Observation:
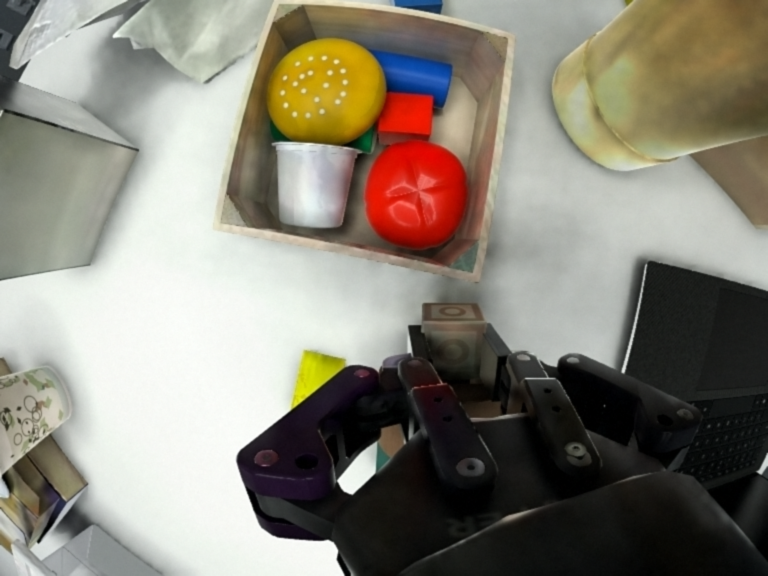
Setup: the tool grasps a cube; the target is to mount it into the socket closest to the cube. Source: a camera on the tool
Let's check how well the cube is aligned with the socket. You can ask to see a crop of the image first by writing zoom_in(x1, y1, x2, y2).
zoom_in(400, 280, 530, 410)
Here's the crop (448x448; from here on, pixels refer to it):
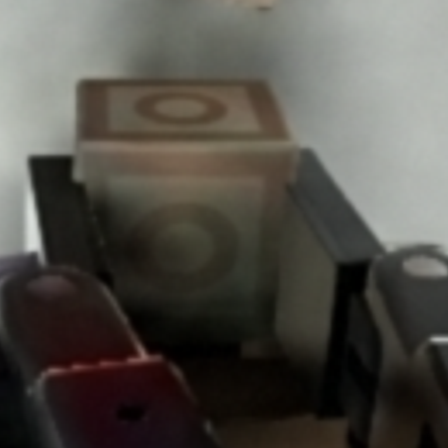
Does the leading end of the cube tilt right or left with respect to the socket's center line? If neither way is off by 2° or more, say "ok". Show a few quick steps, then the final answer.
Leading end at (172, 296)
20 mm back along its center line: (178, 169)
If it were straight, that would be at (182, 164)
The difference has a component of 3.6 px left
At about 7.06 px/mm, that's 3.6 / 7.06 = 0.5 mm
Its tail end leans asin(0.5 / 20) = 1° that way, so its leading end points right
Answer: ok
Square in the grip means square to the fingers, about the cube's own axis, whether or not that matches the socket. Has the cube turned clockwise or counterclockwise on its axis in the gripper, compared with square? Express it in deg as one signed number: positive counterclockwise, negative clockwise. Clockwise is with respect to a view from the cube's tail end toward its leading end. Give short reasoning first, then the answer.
Across its leading end, its midline runs from (73, 295) to (270, 296)
Square in the fingers, that would run from (73, 301) to (268, 291)
So it's rolled about 7° clockwise
Answer: -7
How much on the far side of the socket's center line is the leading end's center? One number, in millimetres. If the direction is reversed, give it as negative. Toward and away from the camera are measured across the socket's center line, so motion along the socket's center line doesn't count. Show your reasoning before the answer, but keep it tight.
Leading end at (172, 296), socket at (167, 316)
Gap along the axis ≈ 3.2 mm
Pushed straight in, it lands at (170, 317)
Its miss has a component of 0.6 px toward the camera
Scale that way ≈ 2.44 px/mm
Offset = 0.6 / 2.44 = 0.2 mm
Answer: -0.2
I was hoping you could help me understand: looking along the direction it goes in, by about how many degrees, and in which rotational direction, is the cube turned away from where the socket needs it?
4° clockwise
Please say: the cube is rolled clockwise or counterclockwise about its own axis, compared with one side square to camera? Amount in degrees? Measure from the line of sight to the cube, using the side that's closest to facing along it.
counterclockwise, 4°
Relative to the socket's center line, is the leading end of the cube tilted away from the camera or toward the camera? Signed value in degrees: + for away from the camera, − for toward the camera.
+7
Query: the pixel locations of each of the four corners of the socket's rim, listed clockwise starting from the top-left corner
(60, 279), (247, 282), (288, 356), (70, 355)
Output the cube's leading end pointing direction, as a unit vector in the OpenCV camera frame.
[0.02, 0.97, 0.25]
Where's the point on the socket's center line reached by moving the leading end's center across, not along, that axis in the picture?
(168, 296)
